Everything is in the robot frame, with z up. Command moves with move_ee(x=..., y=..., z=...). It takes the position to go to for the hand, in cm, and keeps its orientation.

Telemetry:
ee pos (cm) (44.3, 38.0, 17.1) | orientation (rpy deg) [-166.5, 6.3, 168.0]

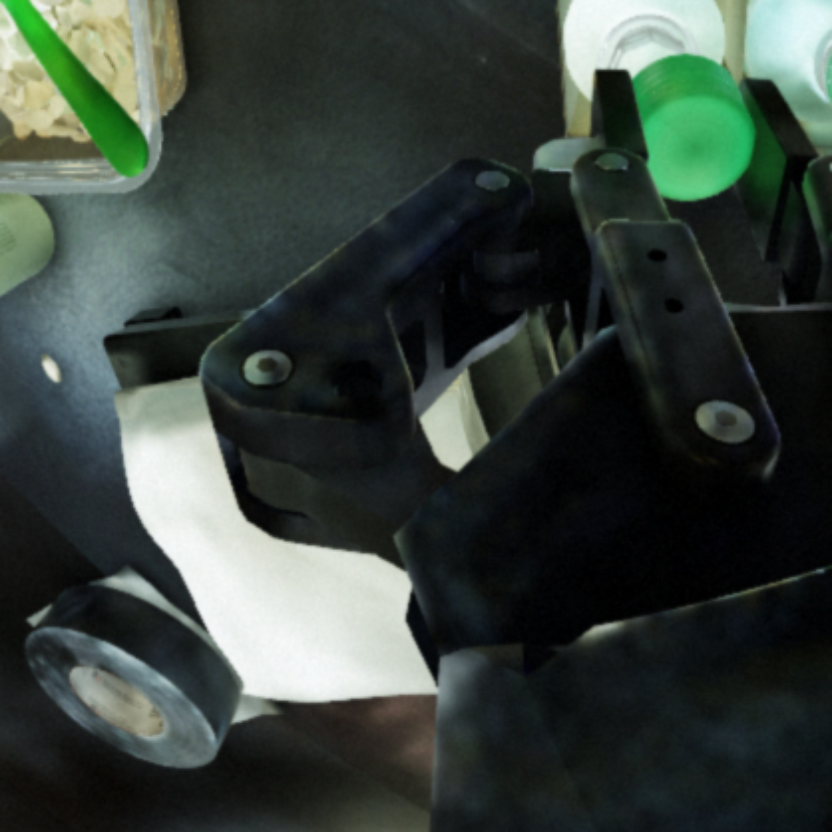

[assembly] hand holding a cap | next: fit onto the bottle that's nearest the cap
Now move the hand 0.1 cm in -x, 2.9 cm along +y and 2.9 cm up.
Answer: move_ee(x=44.2, y=40.9, z=20.0)
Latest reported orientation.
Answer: [-166.5, 6.3, 168.0]
